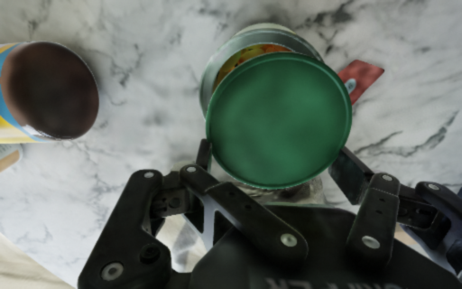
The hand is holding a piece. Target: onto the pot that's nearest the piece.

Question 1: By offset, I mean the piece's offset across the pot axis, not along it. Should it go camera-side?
Yes.

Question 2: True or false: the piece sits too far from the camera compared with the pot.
True

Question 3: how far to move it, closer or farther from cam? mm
closer, 12.6 mm

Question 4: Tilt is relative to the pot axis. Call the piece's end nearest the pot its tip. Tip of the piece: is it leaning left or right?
Left.

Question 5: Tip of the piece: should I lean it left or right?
Right.

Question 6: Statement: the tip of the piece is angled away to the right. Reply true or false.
false

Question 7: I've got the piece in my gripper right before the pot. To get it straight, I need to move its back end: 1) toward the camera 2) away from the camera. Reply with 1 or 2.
2

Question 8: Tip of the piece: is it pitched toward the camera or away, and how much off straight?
Away, 2.9°

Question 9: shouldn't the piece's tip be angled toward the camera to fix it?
yes

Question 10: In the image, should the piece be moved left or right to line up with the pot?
Left
